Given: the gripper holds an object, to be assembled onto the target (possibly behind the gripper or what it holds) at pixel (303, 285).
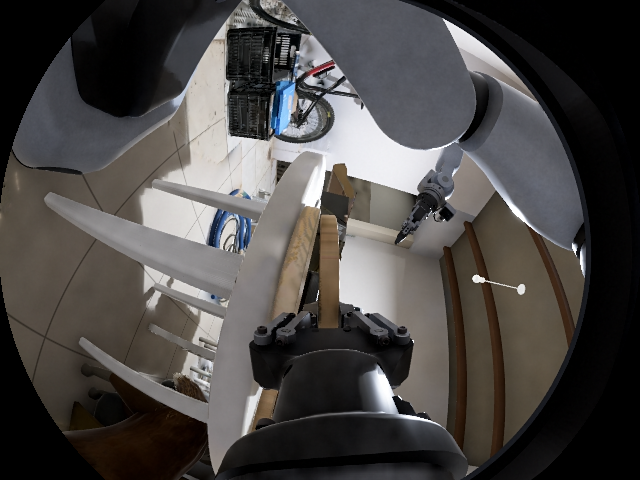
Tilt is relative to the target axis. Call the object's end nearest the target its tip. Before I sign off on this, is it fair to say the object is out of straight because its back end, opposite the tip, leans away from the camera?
No
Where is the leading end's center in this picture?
(319, 290)
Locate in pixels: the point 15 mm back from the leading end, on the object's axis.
(330, 290)
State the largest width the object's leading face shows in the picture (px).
150 px
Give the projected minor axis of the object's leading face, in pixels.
2 px
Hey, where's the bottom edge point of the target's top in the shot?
(285, 357)
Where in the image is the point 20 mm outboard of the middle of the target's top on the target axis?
(317, 288)
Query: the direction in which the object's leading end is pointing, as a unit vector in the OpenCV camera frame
[-1.00, -0.02, 0.01]
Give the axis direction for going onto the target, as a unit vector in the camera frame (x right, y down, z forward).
[-0.97, -0.23, -0.01]
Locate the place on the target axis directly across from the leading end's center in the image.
(319, 289)
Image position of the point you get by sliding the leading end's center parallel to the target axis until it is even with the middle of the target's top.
(302, 286)
